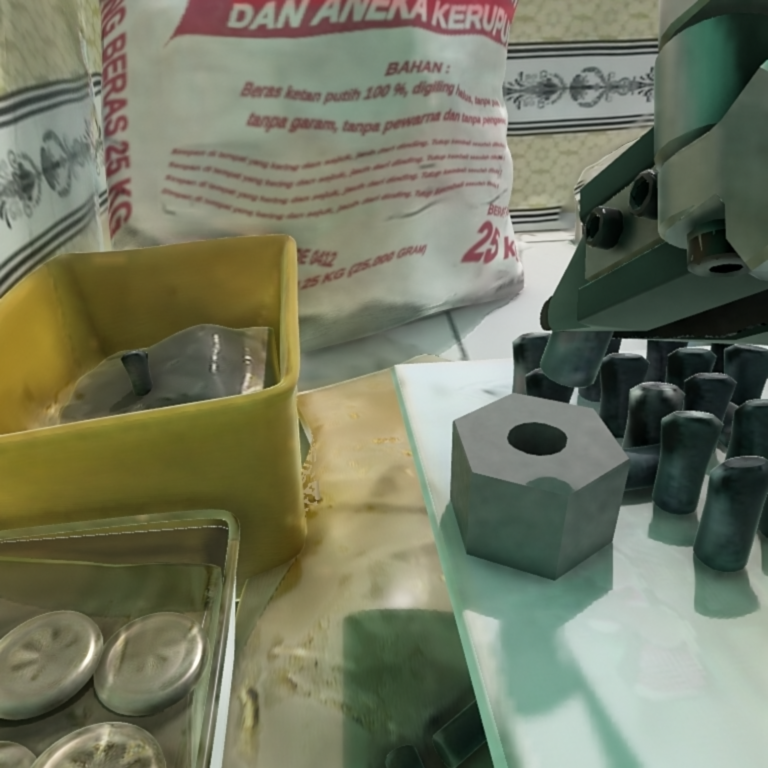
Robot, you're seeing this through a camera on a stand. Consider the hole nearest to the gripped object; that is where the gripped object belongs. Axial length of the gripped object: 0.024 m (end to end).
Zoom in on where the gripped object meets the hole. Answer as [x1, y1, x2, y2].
[490, 330, 720, 560]
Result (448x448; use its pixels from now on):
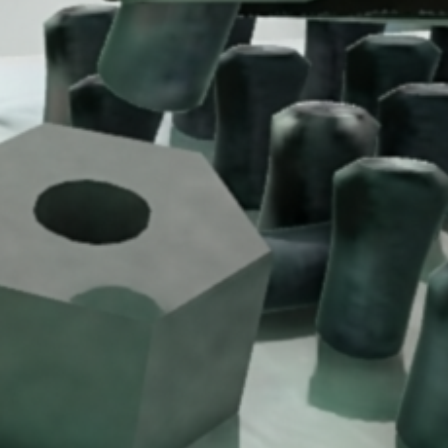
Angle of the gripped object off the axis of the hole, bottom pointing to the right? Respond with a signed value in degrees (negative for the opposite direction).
-12
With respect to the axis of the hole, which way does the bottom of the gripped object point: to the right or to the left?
left
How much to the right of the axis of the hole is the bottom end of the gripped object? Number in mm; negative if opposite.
4.2
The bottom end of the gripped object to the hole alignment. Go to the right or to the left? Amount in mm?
left, 4.2 mm
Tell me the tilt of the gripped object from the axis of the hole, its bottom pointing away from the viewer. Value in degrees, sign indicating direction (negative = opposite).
-5
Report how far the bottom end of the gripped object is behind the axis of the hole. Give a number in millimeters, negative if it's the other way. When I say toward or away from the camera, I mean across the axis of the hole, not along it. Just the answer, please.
-5.5
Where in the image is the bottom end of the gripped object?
[147, 87]
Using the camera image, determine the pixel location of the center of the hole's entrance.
[91, 210]
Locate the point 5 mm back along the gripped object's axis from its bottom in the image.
[163, 45]
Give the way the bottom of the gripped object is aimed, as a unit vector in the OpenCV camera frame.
[-0.19, 0.85, 0.49]
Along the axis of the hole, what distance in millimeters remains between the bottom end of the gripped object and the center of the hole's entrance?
20.6 mm
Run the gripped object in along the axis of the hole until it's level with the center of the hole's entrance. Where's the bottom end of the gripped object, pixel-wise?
[125, 243]
